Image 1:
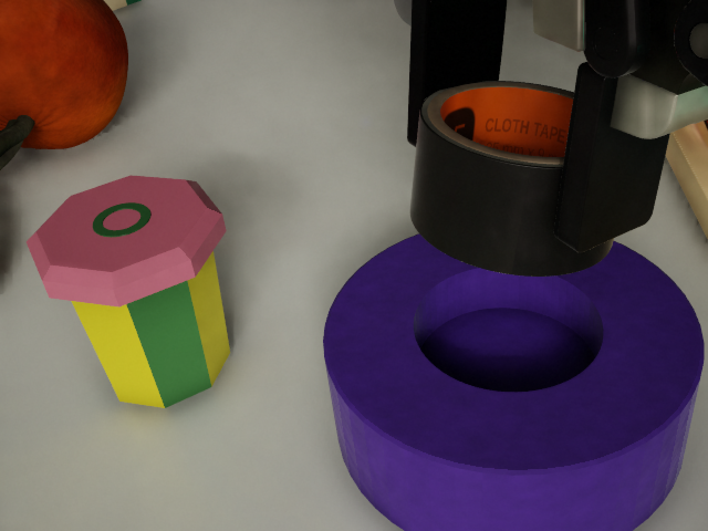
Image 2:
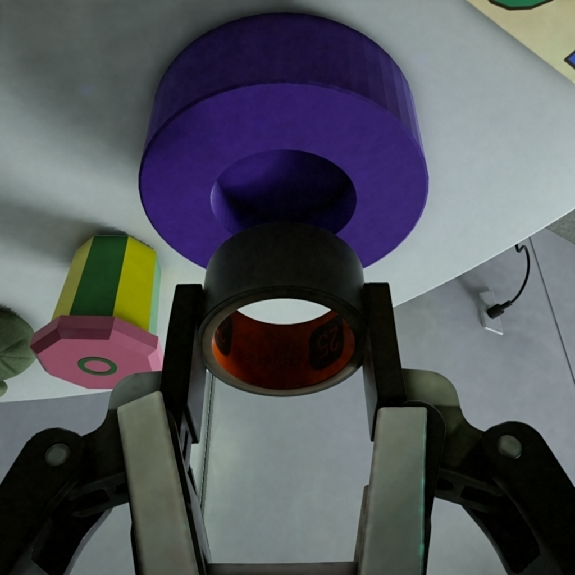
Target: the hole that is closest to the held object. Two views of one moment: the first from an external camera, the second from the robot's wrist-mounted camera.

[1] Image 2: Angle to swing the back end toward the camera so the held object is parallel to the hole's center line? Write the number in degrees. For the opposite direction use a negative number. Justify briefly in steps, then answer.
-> If it were straight, the held object would be seen about 54° from end-on
It's seen about 44° from end-on
Its back end leans 54 - 44 = 10° toward the camera, so its leading end points away from the camera
=> -10
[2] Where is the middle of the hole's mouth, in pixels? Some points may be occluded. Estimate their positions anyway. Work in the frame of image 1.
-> (506, 323)
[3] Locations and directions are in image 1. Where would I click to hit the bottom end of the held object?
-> (509, 222)
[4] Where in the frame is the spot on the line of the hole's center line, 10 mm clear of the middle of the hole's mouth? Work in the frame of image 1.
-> (507, 293)
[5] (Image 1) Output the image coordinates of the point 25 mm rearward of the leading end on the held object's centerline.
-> (527, 121)
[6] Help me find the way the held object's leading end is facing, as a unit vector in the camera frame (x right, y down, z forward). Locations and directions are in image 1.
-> [-0.05, 0.84, 0.54]
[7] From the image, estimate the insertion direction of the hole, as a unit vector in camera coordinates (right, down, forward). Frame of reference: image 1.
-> [0.10, 0.79, 0.61]
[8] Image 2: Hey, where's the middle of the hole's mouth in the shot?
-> (283, 204)
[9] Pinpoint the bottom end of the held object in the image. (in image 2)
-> (284, 281)
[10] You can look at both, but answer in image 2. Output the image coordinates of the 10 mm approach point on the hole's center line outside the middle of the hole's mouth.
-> (283, 227)
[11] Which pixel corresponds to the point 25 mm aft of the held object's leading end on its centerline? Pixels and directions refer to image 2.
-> (284, 347)
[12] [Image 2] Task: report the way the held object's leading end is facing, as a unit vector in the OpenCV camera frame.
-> [0.00, -0.70, 0.71]
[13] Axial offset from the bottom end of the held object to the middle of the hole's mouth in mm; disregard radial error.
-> 31.6 mm
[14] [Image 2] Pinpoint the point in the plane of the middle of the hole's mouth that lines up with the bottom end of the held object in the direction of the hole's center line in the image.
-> (284, 204)
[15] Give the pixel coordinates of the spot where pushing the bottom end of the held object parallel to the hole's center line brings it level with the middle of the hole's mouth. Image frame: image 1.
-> (508, 324)
